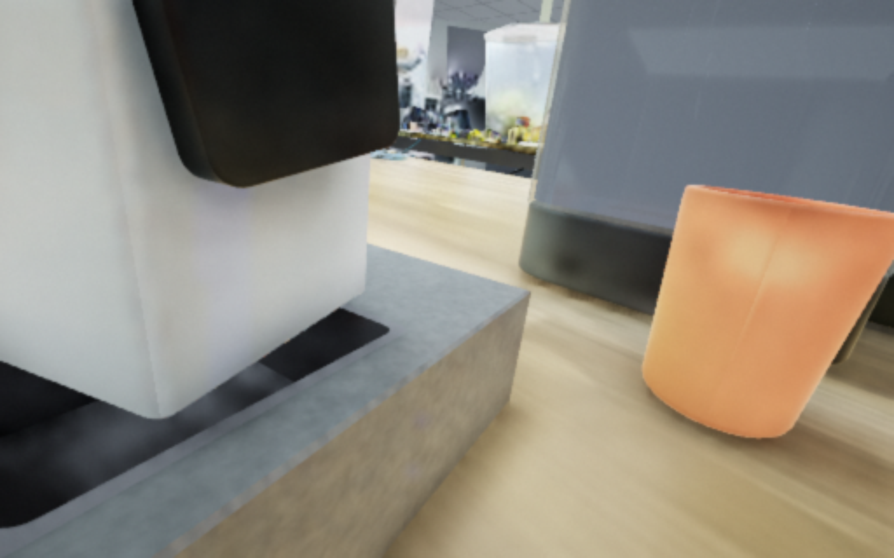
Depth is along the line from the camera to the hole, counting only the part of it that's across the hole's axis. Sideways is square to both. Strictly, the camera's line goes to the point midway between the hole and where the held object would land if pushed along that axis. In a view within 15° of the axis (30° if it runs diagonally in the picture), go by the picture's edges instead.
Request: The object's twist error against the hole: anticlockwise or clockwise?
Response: The twist error is anticlockwise.

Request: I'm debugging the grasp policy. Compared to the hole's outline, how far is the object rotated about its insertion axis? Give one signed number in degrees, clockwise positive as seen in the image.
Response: -13°

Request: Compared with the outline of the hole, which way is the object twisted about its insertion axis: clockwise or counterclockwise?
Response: It's twisted counterclockwise.

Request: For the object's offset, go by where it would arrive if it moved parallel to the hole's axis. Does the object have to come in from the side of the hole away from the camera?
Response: Yes

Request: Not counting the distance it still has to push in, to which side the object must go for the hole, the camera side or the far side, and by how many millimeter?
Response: To the camera side, 1.4 mm.

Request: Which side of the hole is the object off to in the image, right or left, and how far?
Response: Right, 1.9 mm

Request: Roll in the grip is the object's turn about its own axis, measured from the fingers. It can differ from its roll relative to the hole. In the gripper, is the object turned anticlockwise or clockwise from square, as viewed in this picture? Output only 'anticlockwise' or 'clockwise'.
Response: anticlockwise

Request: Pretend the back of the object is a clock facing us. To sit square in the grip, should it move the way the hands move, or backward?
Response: It should move the way the hands move, 12°.
